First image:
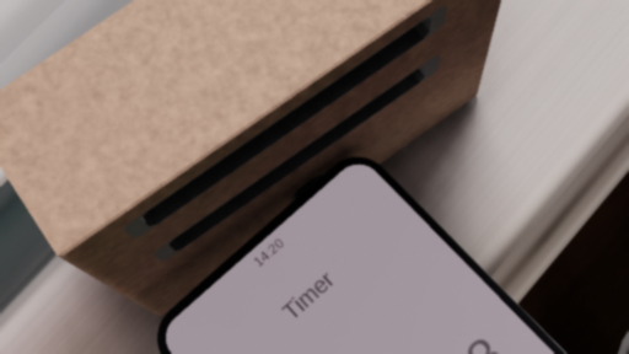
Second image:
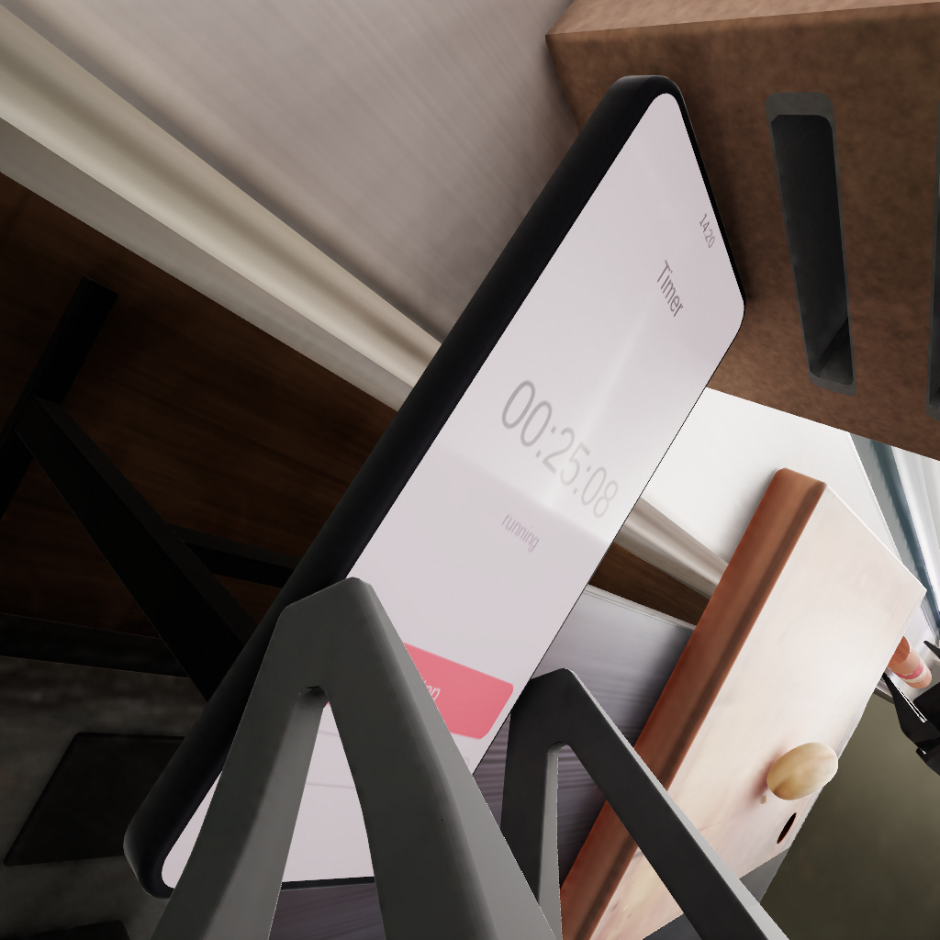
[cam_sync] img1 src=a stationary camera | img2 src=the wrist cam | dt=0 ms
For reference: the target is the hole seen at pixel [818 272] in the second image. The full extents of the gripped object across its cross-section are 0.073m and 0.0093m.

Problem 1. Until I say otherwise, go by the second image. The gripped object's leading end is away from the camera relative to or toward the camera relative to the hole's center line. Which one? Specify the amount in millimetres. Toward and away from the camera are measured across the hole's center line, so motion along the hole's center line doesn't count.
toward, 4.8 mm
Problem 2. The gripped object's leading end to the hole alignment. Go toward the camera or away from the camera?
away
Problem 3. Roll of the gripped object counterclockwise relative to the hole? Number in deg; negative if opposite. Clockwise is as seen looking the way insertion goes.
-2.0
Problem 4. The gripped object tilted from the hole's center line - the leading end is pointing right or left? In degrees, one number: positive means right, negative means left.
-4.9
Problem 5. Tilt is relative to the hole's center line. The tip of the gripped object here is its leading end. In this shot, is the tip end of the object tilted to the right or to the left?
It's tilted to the left.
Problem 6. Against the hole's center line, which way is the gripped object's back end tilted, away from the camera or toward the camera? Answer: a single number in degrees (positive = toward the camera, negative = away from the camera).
-5.0
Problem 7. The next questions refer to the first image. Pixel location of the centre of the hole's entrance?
(300, 158)
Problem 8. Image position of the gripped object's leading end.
(254, 239)
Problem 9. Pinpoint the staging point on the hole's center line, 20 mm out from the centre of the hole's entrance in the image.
(349, 224)
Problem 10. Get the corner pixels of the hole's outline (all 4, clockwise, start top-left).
(167, 243), (426, 62), (424, 78), (176, 252)
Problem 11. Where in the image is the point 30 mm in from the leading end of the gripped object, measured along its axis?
(333, 325)
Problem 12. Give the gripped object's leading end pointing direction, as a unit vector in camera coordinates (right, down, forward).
[-0.67, -0.70, 0.26]
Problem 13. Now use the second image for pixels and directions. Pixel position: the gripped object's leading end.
(701, 203)
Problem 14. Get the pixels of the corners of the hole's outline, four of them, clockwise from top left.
(769, 114), (830, 115), (853, 387), (810, 375)
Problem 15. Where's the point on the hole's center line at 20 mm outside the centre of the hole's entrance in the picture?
(768, 343)
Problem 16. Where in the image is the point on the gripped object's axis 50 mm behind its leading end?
(577, 403)
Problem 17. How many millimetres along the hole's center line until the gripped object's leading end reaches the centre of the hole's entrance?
4.8 mm
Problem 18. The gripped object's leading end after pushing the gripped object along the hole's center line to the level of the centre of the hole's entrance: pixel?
(714, 187)
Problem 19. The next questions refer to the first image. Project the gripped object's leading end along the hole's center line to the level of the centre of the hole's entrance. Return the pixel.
(244, 224)
